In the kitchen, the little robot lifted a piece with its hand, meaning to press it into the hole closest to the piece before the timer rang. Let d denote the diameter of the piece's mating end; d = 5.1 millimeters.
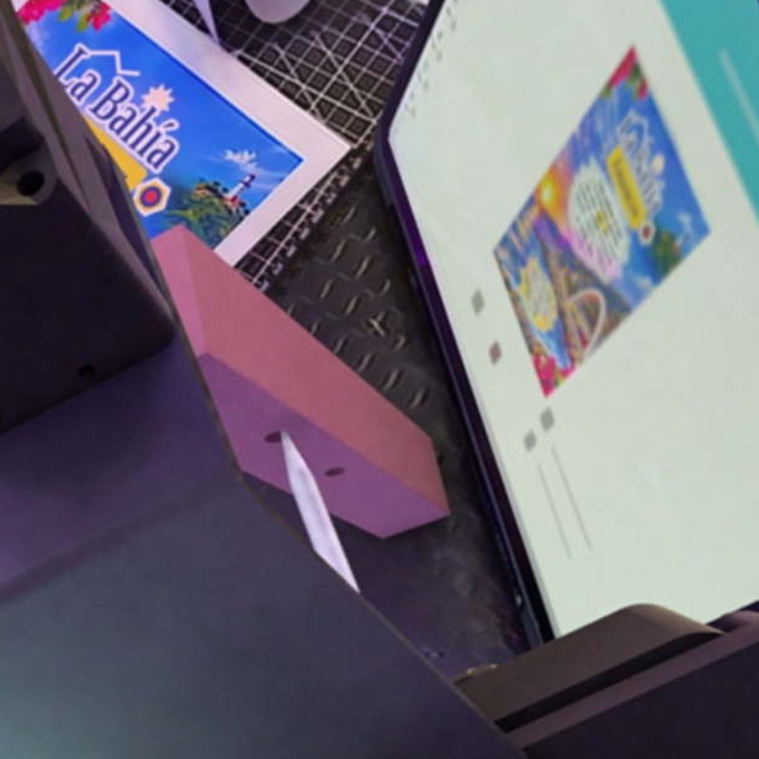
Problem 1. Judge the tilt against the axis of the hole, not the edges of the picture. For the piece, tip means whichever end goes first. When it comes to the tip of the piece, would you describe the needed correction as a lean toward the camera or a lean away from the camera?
Toward
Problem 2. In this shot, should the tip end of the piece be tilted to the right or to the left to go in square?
It should be tilted to the right.
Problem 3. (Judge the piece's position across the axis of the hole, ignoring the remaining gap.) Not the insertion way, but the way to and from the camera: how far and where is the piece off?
9.2 mm too close to the camera
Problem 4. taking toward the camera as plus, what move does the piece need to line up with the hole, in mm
-9.2 mm
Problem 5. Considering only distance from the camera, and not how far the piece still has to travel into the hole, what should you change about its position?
Move it farther from the camera
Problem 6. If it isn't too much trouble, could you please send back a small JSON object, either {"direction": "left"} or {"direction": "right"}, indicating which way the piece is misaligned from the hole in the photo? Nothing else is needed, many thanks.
{"direction": "right"}
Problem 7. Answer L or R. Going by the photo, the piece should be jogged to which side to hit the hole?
L
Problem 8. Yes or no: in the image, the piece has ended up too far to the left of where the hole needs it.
No
